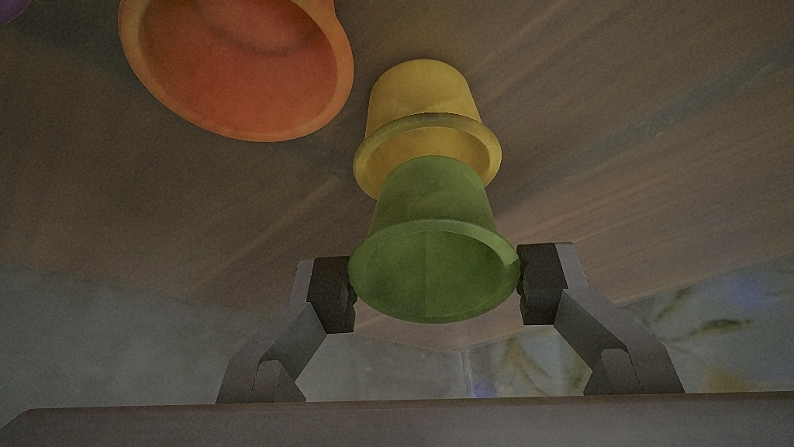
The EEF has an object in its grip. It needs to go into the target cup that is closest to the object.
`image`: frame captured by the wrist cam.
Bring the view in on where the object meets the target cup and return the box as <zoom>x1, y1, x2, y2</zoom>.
<zoom>300, 30, 590, 320</zoom>
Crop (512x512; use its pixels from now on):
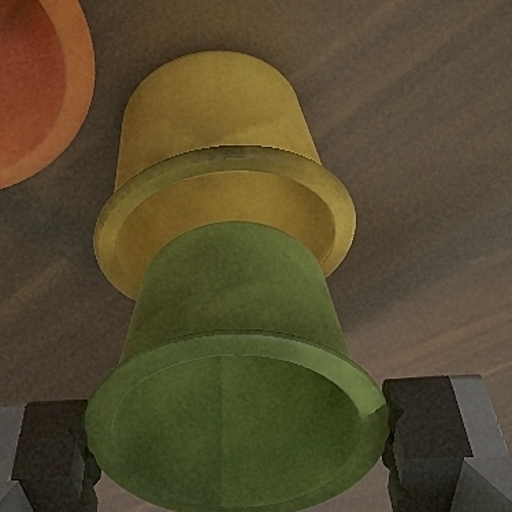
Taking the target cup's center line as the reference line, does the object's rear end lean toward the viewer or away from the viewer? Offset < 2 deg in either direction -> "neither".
Toward
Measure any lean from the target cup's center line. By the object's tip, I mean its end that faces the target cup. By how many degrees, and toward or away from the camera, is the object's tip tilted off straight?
14.1 degrees, away from the camera.
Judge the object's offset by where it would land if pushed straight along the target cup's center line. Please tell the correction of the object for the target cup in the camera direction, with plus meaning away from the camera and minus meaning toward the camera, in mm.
+4 mm
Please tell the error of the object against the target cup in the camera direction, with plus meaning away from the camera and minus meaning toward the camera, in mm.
-4 mm
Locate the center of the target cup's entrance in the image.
(224, 249)
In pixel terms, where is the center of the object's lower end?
(232, 291)
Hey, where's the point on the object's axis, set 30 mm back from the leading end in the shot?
(234, 407)
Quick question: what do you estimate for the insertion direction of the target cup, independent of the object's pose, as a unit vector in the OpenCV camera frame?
[-0.05, -0.86, 0.51]
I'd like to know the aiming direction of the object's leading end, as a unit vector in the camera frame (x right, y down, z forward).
[0.04, -0.71, 0.70]
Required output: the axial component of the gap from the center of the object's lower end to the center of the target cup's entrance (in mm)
13 mm
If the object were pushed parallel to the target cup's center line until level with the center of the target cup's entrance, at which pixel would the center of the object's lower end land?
(226, 239)
